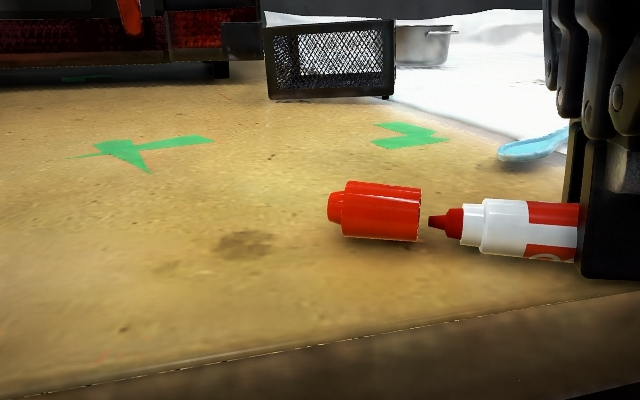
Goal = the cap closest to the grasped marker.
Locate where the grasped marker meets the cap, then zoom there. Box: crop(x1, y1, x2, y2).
crop(410, 140, 580, 310)
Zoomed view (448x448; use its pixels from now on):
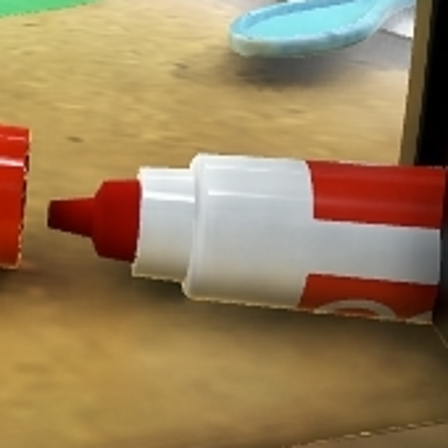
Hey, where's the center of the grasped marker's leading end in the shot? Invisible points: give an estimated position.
[48, 214]
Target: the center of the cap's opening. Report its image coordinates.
[24, 198]
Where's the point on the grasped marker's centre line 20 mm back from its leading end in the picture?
[228, 228]
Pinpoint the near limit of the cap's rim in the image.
[23, 197]
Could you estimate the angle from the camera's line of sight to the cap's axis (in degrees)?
89
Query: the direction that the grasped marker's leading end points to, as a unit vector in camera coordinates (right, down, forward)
[-0.97, -0.07, 0.23]
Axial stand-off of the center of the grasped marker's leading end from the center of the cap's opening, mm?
3 mm
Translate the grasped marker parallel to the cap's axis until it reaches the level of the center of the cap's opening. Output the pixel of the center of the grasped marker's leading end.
[23, 211]
